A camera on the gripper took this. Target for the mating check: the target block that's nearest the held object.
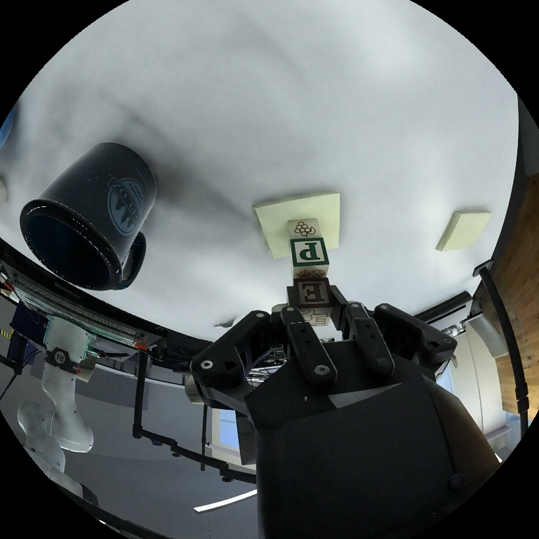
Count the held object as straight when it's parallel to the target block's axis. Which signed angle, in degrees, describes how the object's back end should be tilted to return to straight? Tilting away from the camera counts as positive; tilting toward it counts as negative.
+9°

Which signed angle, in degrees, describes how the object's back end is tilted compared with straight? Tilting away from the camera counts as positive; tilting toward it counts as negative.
-9°

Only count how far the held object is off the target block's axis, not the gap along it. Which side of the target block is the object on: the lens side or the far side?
the far side

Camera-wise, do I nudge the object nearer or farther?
nearer

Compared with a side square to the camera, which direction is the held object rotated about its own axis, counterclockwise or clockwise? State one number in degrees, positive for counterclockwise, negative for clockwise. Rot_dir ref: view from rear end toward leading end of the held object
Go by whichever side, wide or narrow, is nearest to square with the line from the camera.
-11

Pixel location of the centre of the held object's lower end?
[309, 288]

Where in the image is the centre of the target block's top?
[310, 275]

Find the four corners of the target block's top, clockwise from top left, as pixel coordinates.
[292, 266], [330, 264], [324, 283], [292, 285]

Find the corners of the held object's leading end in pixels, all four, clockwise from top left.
[293, 278], [328, 277], [323, 298], [292, 299]

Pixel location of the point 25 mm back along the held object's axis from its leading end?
[312, 313]

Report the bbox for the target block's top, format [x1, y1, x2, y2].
[292, 264, 330, 285]

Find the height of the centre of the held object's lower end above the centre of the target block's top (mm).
5.3 mm

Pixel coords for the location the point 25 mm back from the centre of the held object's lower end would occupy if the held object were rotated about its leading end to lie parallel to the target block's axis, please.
[312, 315]

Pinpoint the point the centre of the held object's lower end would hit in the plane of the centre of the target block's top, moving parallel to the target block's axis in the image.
[308, 283]
